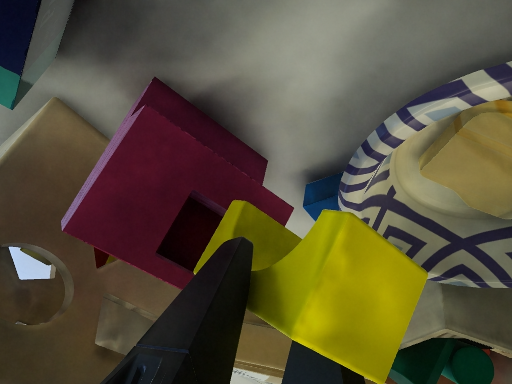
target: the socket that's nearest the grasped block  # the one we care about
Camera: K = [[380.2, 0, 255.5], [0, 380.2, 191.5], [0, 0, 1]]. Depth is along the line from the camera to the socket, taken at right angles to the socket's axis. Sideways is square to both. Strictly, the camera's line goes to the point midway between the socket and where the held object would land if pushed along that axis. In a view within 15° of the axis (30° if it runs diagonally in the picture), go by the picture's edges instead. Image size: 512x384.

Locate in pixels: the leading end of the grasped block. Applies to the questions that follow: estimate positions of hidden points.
[245, 254]
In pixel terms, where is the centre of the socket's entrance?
[205, 239]
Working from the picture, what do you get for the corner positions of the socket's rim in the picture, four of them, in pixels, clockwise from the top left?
[193, 188], [251, 225], [218, 288], [153, 255]
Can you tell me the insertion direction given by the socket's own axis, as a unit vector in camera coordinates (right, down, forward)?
[-0.46, -0.03, 0.89]
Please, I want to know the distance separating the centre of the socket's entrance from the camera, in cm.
15.8 cm
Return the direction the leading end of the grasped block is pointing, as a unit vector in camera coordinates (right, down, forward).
[-0.47, -0.03, 0.88]
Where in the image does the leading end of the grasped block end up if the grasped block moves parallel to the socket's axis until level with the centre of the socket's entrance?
[216, 243]
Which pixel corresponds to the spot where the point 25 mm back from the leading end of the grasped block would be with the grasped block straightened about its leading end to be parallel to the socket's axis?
[282, 269]
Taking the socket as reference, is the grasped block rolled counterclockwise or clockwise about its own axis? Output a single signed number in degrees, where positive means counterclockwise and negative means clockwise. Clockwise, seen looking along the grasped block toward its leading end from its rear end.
-1
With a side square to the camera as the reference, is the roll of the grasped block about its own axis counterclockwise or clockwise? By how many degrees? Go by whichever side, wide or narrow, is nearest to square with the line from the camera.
9 degrees clockwise
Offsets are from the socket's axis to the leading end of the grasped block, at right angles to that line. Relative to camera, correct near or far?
Near
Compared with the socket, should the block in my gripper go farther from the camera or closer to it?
It should go closer to the camera.
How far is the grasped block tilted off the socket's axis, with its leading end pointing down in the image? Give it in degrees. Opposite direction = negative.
0
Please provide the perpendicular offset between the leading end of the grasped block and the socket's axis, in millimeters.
5
